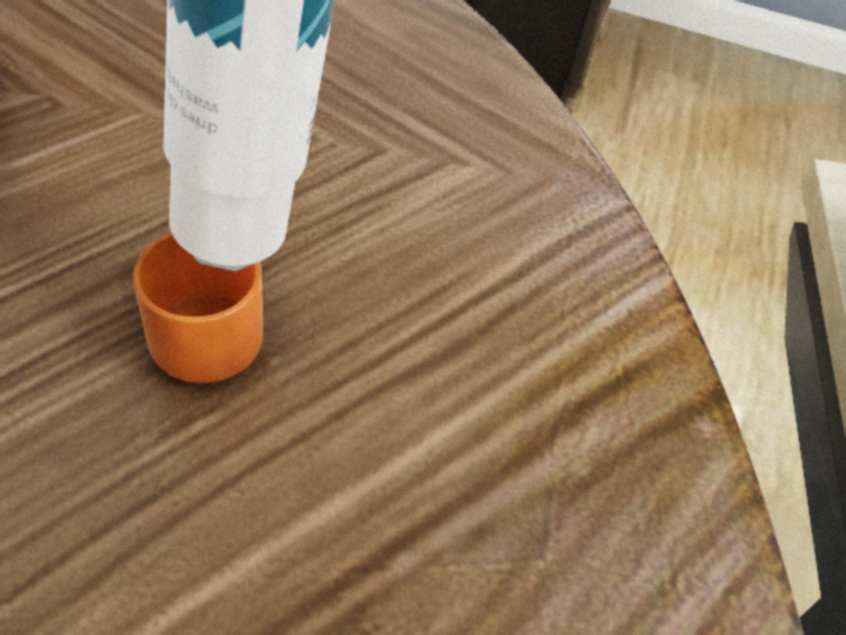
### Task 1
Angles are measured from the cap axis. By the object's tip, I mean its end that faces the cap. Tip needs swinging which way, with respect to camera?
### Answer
Away from the camera.

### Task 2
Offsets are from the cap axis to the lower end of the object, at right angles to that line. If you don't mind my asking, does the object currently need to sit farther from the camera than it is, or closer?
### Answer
closer

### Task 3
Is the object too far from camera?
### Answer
Yes

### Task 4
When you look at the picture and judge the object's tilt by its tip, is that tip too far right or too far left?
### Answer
The tip is too far left.

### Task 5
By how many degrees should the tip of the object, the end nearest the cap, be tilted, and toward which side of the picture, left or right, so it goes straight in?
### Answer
7° to the right

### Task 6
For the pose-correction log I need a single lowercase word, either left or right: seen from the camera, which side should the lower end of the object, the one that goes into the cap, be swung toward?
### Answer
right

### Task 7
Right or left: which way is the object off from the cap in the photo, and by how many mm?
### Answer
Right, 6.7 mm
